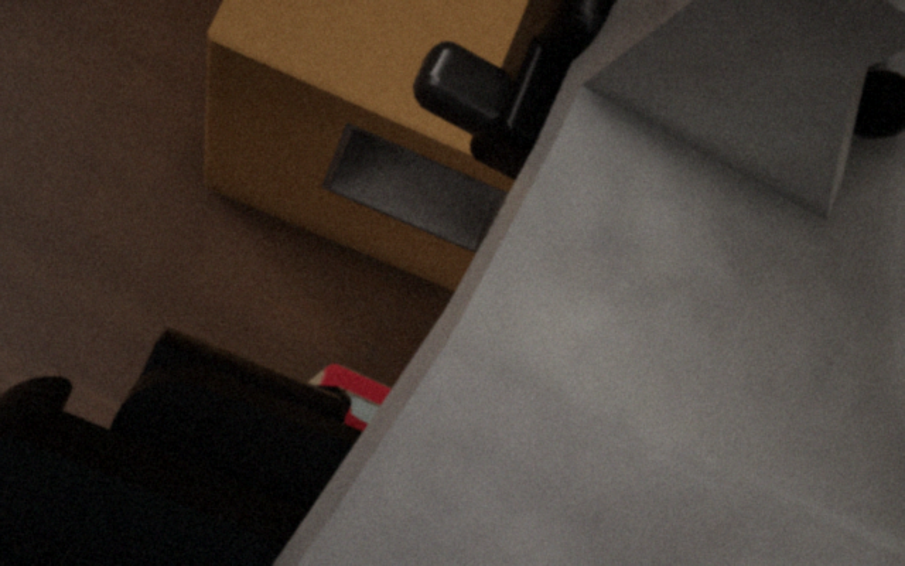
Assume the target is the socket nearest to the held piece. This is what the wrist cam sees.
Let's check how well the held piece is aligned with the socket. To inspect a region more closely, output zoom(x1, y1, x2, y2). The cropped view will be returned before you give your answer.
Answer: zoom(170, 126, 610, 566)
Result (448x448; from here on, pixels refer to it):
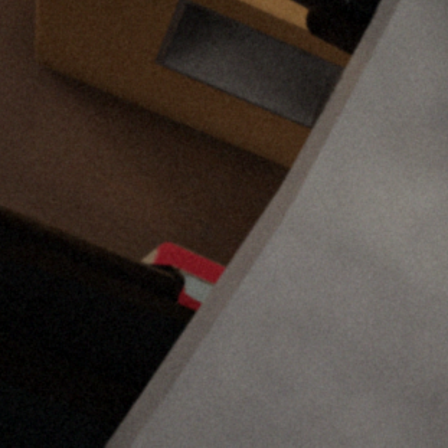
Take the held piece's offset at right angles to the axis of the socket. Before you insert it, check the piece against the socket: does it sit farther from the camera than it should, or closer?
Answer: Farther
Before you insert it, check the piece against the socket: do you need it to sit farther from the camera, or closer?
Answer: Closer
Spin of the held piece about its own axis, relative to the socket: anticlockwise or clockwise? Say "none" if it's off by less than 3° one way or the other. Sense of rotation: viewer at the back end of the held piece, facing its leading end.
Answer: clockwise
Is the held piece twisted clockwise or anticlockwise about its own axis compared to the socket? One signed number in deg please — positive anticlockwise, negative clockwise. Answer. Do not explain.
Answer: -5
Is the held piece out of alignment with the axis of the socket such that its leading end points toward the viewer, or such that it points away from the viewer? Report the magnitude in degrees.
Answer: away, 8°
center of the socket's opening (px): [255, 70]
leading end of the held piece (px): [212, 287]
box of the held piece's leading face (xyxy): [122, 237, 312, 328]
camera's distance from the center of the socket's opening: 17.7 cm
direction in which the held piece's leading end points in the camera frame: [0.31, -0.86, 0.42]
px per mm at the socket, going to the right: 5.5
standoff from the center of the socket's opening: 36.6 mm
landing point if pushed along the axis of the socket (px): [276, 115]
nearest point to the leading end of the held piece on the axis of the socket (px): [182, 258]
